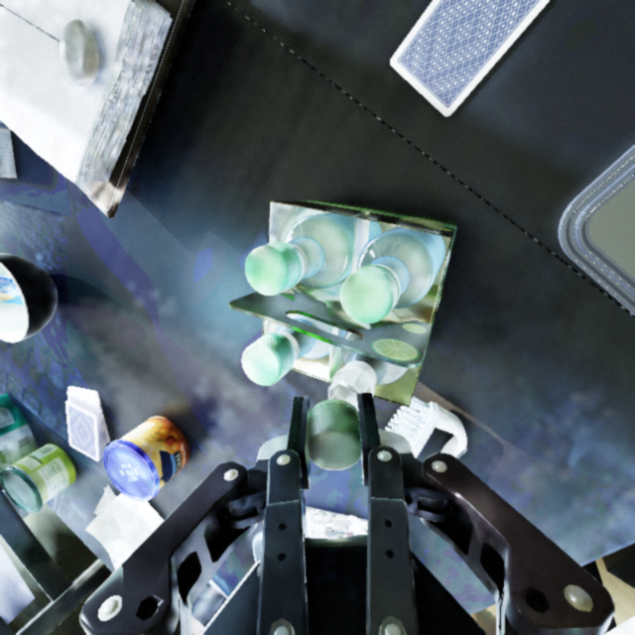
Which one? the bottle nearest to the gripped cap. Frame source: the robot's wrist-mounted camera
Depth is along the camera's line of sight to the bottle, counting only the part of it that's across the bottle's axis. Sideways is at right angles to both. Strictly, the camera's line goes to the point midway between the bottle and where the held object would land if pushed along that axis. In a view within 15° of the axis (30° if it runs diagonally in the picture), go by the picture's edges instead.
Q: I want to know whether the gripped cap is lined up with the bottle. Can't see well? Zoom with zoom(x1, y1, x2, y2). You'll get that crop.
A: zoom(280, 350, 400, 470)
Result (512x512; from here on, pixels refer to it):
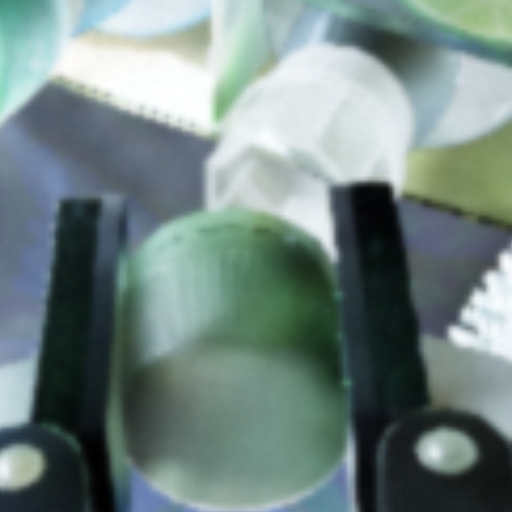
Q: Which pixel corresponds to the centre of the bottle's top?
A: (280, 206)
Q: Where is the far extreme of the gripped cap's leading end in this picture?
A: (186, 370)
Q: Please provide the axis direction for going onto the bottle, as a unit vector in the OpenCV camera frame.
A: [0.38, -0.29, 0.88]
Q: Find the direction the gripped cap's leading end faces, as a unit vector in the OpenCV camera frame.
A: [0.03, -0.44, 0.90]
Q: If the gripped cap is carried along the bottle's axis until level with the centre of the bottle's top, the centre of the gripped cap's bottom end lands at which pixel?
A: (276, 224)
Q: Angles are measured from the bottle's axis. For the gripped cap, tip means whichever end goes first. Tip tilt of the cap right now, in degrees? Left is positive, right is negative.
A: +22°
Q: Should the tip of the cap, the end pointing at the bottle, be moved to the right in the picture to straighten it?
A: Yes
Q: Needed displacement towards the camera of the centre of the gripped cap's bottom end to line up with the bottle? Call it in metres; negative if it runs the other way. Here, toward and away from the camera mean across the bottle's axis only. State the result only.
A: +0.0026
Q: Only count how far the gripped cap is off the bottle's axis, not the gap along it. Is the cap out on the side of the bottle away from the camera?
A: Yes
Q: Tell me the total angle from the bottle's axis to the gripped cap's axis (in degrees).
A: 22
